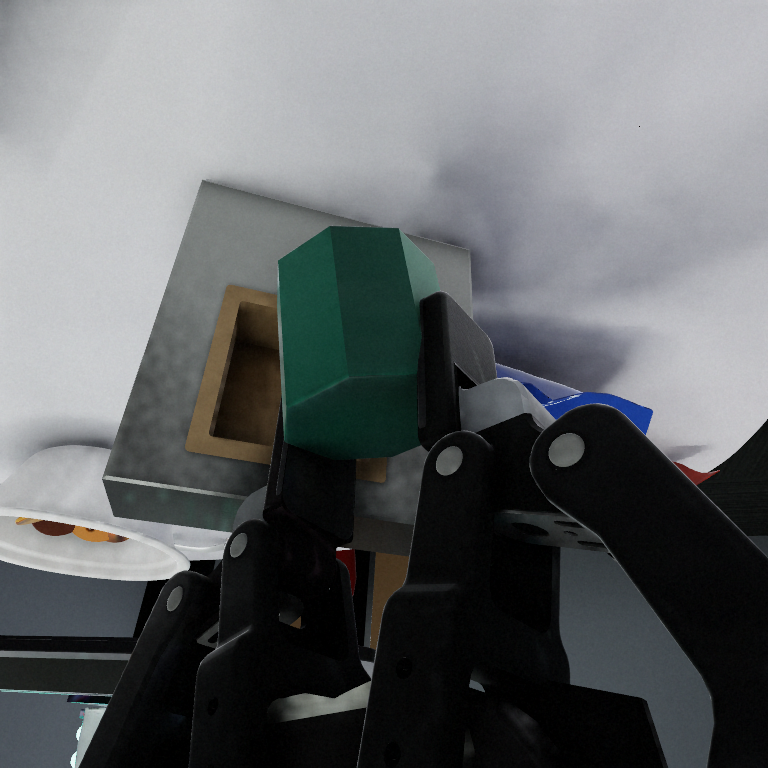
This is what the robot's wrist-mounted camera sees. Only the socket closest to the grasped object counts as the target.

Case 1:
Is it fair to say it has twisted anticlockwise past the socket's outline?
Yes
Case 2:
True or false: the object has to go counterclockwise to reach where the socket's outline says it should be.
False.
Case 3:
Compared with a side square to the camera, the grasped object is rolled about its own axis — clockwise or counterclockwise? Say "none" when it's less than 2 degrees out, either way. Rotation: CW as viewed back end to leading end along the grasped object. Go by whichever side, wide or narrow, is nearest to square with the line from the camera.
Counterclockwise
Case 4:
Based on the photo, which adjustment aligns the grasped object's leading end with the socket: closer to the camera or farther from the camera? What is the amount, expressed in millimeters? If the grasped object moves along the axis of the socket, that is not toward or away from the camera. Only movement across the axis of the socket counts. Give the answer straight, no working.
8.0 mm farther
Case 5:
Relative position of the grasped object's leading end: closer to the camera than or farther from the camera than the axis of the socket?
Closer
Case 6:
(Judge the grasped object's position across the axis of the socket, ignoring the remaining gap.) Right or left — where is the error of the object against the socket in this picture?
Right
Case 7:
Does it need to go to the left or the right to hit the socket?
left
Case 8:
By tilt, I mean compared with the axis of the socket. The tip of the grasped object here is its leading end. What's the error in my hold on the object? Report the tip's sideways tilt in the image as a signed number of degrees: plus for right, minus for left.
7°
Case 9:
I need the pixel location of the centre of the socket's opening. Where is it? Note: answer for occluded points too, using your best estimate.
[301, 377]
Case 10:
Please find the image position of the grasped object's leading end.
[352, 389]
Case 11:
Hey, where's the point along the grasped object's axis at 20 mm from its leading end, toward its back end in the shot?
[364, 343]
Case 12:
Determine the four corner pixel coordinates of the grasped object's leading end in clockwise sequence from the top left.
[311, 327], [378, 327], [399, 457], [323, 462]
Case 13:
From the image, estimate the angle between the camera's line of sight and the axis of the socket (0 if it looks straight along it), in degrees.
32
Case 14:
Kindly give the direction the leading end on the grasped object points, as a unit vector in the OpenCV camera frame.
[-0.17, 0.53, 0.83]
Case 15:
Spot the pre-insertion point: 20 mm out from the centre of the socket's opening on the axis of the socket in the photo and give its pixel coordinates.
[315, 338]
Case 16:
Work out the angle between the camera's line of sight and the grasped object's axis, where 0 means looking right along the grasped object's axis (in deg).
32
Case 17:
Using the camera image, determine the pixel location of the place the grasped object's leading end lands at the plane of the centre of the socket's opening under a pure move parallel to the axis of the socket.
[338, 418]
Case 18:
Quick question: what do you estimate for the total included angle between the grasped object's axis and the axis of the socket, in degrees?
7
